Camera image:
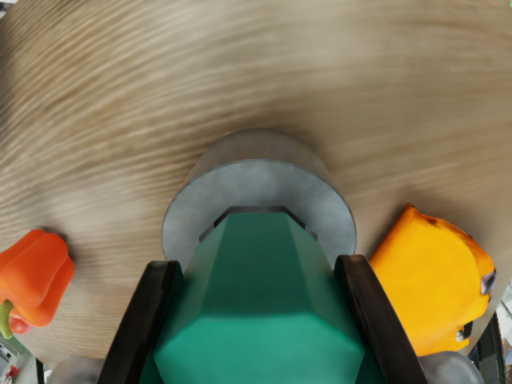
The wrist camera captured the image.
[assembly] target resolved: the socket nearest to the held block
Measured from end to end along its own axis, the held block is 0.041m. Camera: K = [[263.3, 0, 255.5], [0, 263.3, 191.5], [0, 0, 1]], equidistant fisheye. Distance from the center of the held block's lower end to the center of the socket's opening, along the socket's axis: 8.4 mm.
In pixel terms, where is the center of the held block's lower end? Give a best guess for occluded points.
(258, 270)

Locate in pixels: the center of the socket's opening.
(258, 256)

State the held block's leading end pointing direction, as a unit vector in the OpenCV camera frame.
[0.01, -0.27, 0.96]

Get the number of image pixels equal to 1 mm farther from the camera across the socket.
2.3

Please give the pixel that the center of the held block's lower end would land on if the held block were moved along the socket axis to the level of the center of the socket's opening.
(259, 252)

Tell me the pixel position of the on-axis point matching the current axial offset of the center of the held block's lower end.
(258, 273)

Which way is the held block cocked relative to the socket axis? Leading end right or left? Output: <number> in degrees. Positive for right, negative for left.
-1

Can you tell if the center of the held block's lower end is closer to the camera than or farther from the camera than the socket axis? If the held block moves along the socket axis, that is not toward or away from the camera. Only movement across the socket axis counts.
closer

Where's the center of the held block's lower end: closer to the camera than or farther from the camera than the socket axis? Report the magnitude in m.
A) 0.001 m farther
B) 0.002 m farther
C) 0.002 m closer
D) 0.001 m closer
C

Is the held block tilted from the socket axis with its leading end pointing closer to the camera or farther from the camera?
farther

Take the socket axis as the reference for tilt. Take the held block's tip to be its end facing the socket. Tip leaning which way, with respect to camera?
Away from the camera.
